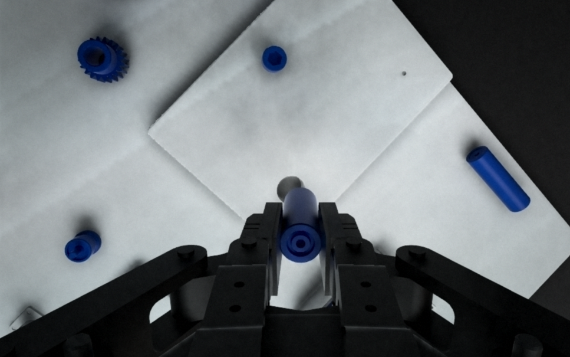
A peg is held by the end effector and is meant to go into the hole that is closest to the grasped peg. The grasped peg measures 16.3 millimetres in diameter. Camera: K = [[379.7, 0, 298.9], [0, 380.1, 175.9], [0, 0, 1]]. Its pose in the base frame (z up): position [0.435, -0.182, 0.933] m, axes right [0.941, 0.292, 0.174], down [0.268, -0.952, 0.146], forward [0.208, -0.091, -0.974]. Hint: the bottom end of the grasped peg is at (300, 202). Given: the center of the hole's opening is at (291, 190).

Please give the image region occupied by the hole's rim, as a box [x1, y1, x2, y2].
[277, 176, 305, 204]
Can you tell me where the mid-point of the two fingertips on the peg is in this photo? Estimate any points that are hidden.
(300, 230)
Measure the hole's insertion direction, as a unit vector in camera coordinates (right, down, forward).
[-0.17, -0.15, 0.97]
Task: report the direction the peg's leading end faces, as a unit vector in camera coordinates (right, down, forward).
[0.00, -0.25, 0.97]
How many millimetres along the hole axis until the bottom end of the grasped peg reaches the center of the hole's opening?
Unclear from nearly end-on: about 22 to 46 mm. A side view would settle it.
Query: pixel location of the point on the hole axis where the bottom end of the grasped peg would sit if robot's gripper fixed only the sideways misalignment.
(301, 202)
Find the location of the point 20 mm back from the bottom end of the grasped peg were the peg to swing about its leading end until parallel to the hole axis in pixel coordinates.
(308, 212)
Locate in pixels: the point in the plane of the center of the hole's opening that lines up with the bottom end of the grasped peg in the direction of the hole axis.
(290, 190)
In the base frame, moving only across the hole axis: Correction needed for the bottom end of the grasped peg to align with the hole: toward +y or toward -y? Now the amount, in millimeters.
0 mm
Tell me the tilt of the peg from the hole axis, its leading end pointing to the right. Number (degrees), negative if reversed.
10
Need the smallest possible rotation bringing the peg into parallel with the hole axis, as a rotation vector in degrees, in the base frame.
[-9, 8, 0]
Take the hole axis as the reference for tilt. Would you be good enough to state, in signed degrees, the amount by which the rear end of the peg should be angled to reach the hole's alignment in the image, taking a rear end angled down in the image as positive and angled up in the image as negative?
-6°
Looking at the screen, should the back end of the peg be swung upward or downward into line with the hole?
upward
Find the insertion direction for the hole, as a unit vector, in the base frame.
[0.00, 0.00, -1.00]
